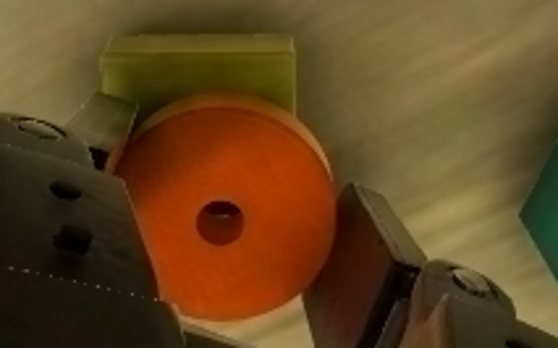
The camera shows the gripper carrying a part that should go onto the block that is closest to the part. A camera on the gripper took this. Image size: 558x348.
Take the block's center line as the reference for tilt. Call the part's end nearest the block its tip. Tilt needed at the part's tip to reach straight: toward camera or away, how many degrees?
Toward, 4.8°
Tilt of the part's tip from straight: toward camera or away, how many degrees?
Away, 4.8°
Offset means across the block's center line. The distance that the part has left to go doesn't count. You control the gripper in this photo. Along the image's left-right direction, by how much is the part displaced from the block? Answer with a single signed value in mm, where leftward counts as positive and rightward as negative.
-4.7 mm
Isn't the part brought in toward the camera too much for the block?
No
